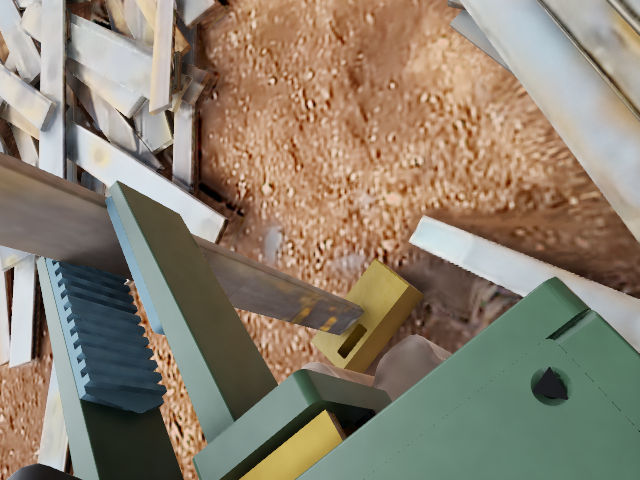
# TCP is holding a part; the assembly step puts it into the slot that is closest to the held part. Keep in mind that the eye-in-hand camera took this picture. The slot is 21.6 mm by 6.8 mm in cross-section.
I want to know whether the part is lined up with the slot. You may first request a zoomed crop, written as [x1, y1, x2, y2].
[280, 260, 410, 390]
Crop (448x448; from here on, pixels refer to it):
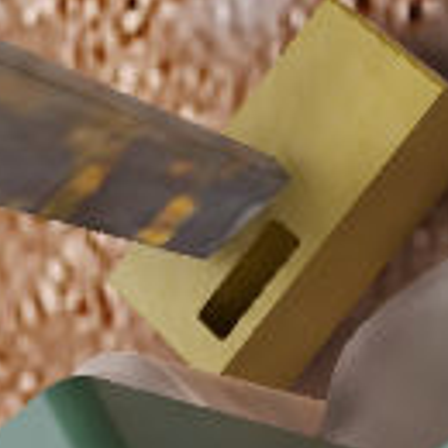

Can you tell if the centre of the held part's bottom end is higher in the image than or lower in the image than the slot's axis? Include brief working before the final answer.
Leading end at x=237, y=208, slot at x=248, y=279
Gap along the axis ≈ 1.1 mm
Pushed straight in, it lands at x=240, y=209
Its miss has a component of 63.2 px up in the image
Scale that way ≈ 6.02 px/mm
Offset = 63.2 / 6.02 = 10.5 mm
Answer: higher

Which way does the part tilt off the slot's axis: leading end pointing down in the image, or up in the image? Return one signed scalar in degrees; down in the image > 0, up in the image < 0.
-1

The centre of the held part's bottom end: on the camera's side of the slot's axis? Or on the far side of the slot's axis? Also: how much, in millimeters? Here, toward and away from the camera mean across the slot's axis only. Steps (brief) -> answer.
Leading end at x=237, y=208, slot at x=248, y=279
Gap along the axis ≈ 1.1 mm
Pushed straight in, it lands at x=240, y=209
Its miss has a component of 29.8 px away from the camera
Scale that way ≈ 5.44 px/mm
Offset = 29.8 / 5.44 = 5.5 mm
Answer: 5.5 mm to the far side

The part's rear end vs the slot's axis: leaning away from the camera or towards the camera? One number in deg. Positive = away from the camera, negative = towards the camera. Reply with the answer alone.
-2

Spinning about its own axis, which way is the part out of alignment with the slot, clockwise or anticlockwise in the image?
It's out clockwise.

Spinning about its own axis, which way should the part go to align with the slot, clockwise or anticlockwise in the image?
It should go anticlockwise.
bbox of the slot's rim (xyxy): [194, 215, 302, 343]
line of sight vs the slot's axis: 25°
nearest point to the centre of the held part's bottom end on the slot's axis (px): x=245, y=278
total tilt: 2°
